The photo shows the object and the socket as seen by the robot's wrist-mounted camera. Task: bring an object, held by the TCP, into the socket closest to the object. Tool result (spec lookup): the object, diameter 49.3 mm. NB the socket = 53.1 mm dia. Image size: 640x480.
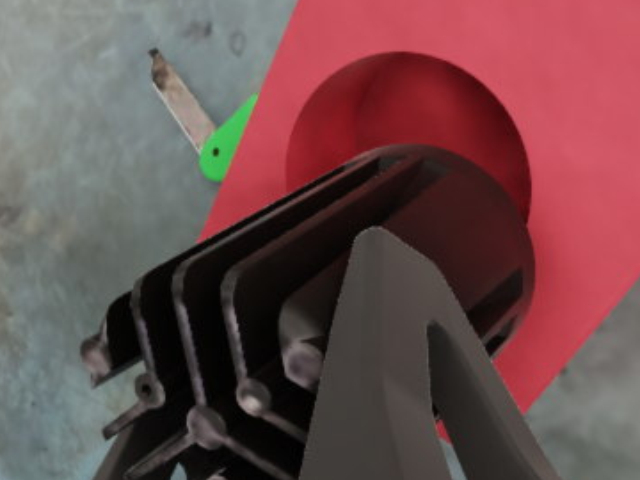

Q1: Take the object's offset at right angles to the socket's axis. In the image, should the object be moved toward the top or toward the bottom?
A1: Top

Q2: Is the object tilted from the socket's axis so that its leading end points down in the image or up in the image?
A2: Down

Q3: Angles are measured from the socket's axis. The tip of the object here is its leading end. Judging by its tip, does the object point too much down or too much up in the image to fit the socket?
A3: down

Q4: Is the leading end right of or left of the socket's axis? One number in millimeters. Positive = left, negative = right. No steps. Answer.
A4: -5.7

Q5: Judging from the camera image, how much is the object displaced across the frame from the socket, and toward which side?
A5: 5.7 mm toward the right
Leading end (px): (412, 265)
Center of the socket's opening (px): (399, 188)
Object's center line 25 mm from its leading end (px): (362, 305)
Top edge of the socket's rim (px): (408, 51)
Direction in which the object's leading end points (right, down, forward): [0.50, -0.35, 0.79]
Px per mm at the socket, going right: 4.6
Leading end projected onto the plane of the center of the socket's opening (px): (420, 259)
